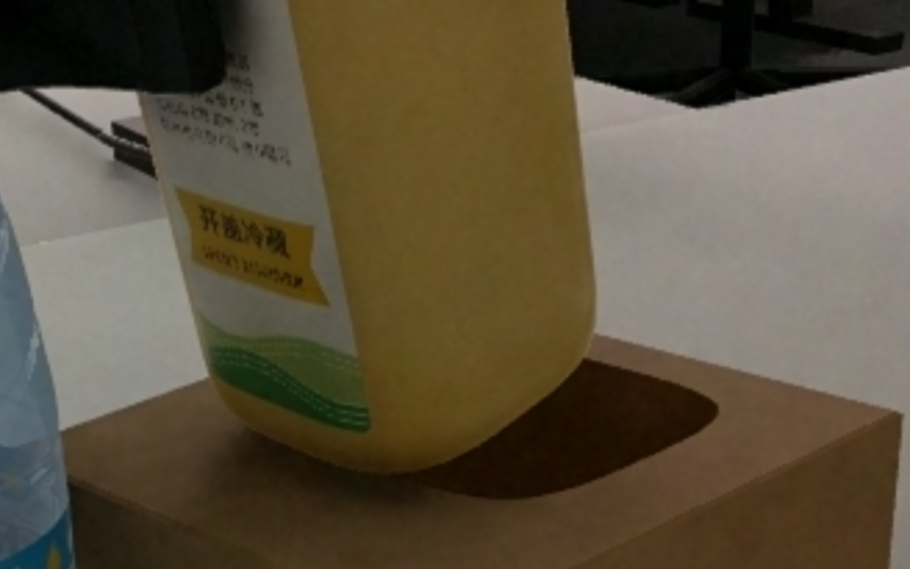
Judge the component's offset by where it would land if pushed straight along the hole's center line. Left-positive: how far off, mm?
17.9 mm

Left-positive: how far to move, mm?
-17.9 mm

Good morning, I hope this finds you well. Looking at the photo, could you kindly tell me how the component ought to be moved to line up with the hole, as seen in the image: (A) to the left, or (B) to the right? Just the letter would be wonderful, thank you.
B

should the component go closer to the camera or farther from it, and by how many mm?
farther from the camera, 2.3 mm

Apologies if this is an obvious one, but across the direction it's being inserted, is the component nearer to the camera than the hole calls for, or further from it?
nearer

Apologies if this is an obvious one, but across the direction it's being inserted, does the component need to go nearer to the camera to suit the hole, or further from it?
further

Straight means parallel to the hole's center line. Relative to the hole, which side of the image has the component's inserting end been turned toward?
Right

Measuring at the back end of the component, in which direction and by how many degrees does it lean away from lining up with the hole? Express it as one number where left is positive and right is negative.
+7°

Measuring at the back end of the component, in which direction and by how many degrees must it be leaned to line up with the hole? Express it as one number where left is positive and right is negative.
-7°

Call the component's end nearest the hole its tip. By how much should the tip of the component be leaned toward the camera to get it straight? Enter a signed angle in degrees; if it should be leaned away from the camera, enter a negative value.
12°

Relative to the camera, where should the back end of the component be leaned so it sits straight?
Away from the camera

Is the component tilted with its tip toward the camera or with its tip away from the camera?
It's tilted 12° with its tip away from the camera.
